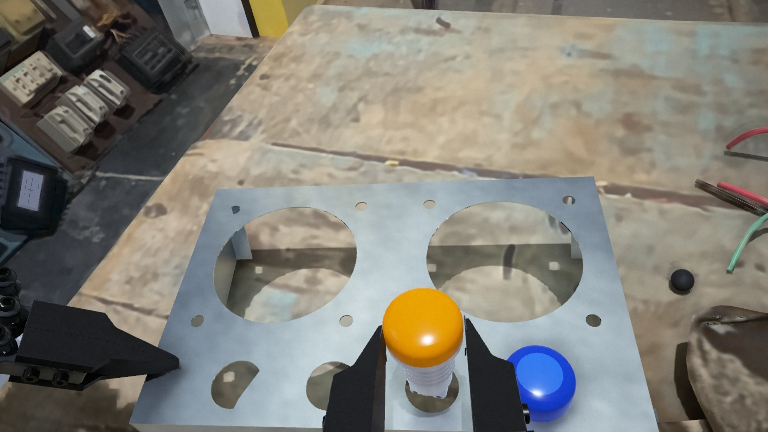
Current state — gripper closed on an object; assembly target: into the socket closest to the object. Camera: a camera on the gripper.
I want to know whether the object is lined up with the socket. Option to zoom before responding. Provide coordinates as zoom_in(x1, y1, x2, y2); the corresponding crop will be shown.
zoom_in(380, 290, 510, 420)
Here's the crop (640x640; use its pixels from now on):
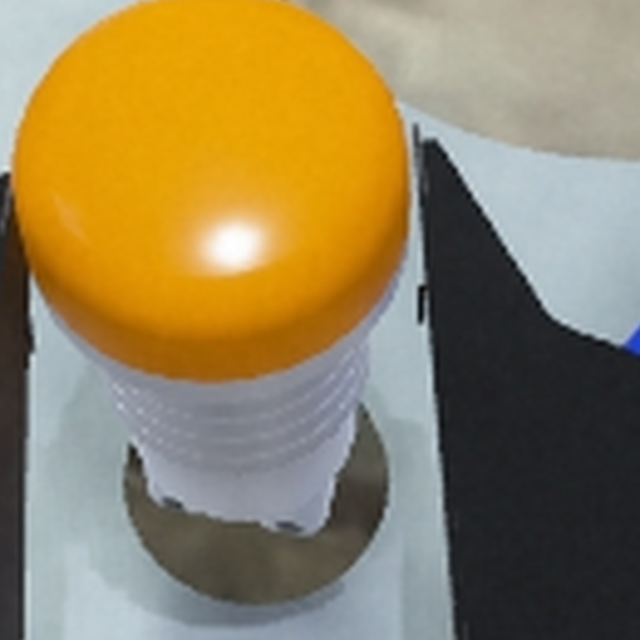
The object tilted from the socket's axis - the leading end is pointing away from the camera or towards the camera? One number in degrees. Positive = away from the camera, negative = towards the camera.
0
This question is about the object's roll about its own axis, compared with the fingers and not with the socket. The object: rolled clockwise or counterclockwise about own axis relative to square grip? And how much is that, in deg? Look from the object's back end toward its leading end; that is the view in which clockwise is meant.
Clockwise, 15 degrees
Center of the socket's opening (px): (255, 475)
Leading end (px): (250, 463)
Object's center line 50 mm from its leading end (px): (204, 131)
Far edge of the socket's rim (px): (240, 354)
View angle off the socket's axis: 26 degrees
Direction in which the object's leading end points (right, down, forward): [0.12, 0.66, 0.74]
